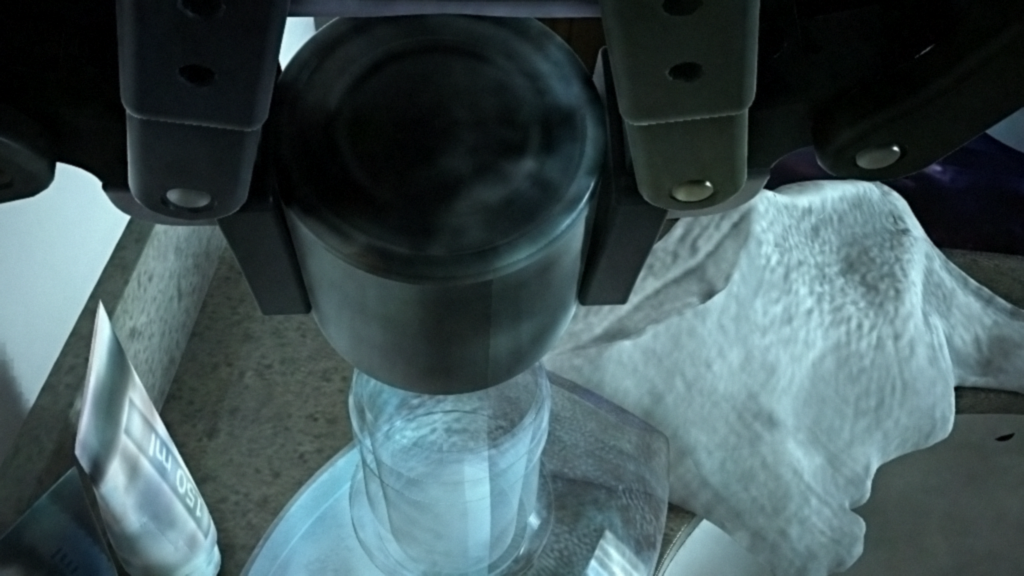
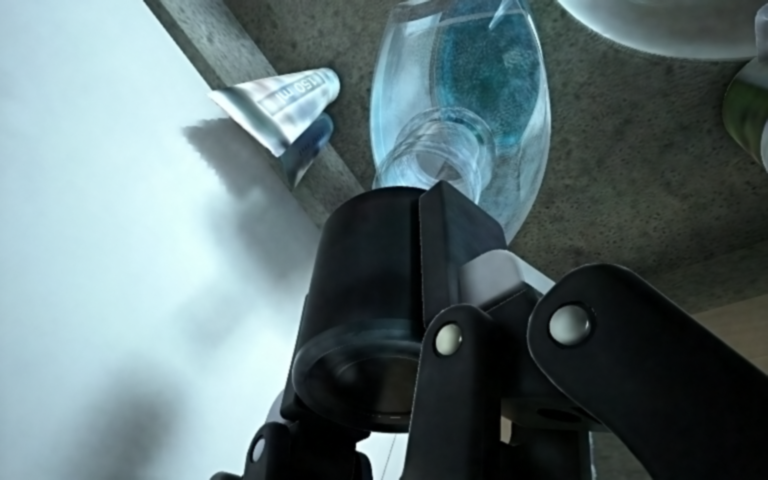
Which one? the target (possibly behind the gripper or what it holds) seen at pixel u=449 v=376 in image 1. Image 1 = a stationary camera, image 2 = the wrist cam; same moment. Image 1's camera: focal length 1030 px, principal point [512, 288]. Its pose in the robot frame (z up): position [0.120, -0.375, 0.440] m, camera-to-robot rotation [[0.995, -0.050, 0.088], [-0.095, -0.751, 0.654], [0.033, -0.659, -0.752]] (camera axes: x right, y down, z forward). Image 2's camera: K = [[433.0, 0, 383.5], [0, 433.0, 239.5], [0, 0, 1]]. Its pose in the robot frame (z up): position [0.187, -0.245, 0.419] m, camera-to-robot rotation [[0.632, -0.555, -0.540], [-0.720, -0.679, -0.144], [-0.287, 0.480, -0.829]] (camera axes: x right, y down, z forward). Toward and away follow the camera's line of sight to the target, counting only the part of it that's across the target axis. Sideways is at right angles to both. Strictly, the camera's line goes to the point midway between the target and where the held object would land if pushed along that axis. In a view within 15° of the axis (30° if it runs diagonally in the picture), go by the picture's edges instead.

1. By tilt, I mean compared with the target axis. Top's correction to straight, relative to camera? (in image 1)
18° away from the camera.

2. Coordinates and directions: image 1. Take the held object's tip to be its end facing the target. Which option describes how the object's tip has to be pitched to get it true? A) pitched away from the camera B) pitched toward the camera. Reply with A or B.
B

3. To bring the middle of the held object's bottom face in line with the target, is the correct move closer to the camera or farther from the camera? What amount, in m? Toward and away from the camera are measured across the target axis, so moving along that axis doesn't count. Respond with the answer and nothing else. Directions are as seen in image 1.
farther, 0.0007 m

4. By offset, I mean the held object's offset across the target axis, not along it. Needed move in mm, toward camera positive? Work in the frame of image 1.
-0.7 mm

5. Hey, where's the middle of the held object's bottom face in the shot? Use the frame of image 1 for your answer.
[444, 266]

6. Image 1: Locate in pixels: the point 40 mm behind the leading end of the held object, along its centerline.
[439, 129]

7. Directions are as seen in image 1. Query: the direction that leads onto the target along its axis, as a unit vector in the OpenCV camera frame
[-0.03, 0.66, 0.75]

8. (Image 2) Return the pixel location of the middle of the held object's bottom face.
[397, 248]

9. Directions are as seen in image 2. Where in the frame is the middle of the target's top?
[420, 200]

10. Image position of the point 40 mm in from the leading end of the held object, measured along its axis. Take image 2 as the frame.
[390, 382]

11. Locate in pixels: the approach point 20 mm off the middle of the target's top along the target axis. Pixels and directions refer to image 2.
[406, 228]

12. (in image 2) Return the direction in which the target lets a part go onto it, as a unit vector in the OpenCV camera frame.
[0.29, -0.48, 0.83]

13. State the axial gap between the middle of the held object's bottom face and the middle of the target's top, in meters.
0.0300 m

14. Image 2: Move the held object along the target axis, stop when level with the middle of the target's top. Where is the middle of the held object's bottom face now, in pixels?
[421, 203]

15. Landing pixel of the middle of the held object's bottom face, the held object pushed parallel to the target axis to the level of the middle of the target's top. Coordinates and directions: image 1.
[446, 380]
